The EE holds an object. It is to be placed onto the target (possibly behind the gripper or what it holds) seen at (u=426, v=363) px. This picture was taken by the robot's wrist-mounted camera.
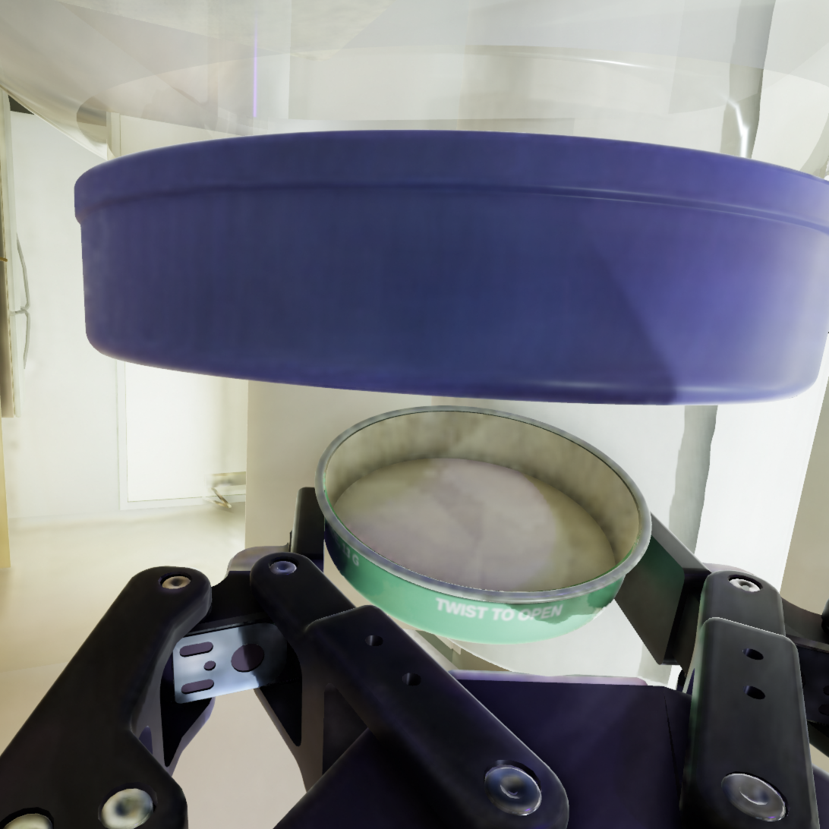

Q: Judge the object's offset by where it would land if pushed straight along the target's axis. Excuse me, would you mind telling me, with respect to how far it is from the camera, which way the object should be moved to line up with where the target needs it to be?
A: Nearer the camera
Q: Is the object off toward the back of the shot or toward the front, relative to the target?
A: Toward the back
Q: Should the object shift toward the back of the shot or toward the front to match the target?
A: Toward the front
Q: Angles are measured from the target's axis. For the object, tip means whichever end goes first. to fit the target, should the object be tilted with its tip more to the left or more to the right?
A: left
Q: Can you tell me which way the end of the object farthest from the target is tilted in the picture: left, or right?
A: Left
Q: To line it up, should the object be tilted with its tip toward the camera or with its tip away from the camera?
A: Tilt it 20° with its tip away from the camera.
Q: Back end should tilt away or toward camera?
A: toward
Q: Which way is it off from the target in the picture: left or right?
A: Right
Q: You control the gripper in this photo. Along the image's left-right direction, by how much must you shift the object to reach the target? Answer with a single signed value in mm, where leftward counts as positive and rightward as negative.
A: +12.3 mm
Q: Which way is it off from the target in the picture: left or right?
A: Right
